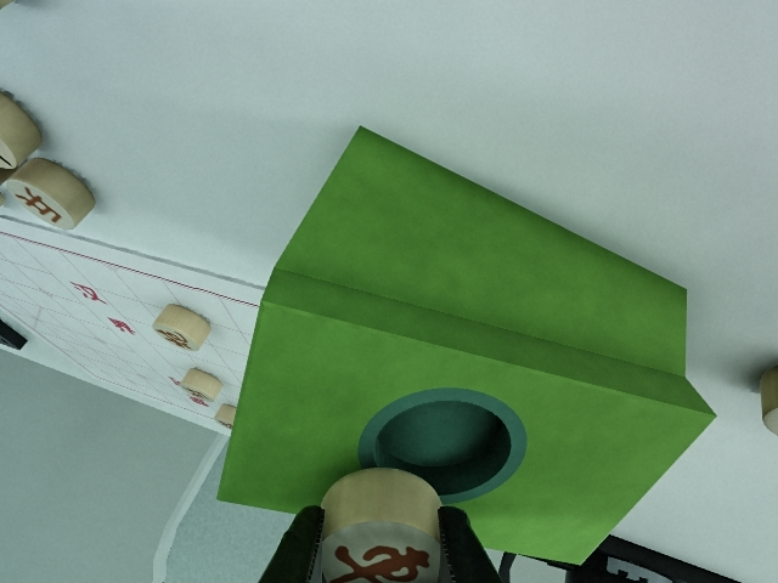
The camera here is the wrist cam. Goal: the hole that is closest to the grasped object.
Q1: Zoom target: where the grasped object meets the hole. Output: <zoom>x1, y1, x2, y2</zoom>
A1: <zoom>90, 173, 500, 583</zoom>
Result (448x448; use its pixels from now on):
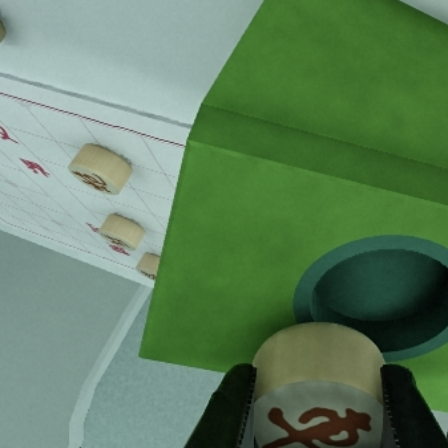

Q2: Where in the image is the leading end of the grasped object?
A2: (319, 367)

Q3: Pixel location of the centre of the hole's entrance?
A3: (385, 304)

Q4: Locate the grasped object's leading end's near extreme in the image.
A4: (313, 319)

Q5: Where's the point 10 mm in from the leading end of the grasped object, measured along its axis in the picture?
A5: (318, 417)

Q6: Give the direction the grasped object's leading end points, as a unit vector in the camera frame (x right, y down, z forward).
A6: [0.01, -0.44, 0.90]

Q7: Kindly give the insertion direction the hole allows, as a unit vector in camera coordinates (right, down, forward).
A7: [-0.02, -0.51, 0.86]

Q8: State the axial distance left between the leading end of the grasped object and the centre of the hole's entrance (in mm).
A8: 4

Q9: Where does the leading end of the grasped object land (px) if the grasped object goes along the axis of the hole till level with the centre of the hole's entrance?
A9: (319, 347)

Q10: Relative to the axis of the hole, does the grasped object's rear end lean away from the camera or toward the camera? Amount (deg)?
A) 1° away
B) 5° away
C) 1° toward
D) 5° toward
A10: D

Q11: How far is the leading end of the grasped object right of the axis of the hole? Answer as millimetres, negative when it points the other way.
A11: -13

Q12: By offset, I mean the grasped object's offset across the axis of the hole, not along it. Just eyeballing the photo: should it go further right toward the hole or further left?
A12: It should go further right.

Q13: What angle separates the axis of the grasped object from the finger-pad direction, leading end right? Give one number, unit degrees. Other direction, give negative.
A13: 1

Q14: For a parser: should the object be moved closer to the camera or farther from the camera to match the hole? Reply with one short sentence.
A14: It should be moved closer to the camera.

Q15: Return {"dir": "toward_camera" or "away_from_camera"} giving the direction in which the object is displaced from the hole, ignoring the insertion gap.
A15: {"dir": "away_from_camera"}

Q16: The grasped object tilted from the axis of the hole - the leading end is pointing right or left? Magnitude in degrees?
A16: 1° right

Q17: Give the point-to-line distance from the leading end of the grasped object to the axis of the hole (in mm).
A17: 17
